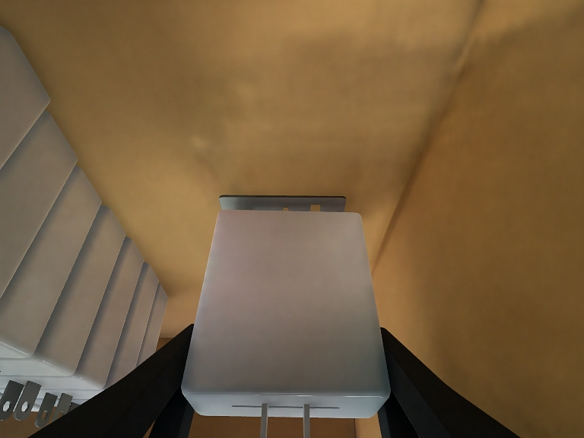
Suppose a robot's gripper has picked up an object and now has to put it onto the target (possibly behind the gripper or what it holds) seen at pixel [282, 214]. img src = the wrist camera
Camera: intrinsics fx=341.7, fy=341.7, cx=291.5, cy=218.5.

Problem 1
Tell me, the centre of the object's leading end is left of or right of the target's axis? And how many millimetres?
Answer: right, 2.8 mm
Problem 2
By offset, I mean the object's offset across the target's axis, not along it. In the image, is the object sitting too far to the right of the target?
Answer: Yes
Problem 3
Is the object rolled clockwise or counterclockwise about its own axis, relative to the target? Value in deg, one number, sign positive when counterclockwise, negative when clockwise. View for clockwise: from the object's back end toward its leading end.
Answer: -1
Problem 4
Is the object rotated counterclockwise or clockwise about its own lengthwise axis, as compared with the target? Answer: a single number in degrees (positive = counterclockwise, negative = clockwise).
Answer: -1
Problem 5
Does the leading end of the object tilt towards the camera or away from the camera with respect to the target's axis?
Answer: away
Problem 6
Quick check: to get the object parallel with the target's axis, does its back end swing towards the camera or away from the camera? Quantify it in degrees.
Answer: away, 5 deg
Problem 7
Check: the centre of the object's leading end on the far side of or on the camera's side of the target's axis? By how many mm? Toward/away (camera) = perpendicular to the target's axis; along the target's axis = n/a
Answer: camera's side, 2.7 mm
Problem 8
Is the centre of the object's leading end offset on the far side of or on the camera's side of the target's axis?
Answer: camera's side
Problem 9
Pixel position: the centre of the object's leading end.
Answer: (289, 232)
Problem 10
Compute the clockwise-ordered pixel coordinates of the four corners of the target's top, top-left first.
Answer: (217, 196), (347, 197), (340, 231), (226, 230)
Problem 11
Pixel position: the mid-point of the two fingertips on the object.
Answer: (287, 340)
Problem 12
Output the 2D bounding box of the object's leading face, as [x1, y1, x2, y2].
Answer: [216, 208, 362, 253]
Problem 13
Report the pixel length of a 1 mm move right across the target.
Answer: 2.4
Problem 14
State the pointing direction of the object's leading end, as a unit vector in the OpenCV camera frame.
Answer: [0.01, -0.74, 0.67]
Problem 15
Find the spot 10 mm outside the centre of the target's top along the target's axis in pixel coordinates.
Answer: (282, 234)
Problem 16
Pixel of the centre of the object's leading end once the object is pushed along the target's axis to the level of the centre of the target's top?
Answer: (289, 211)
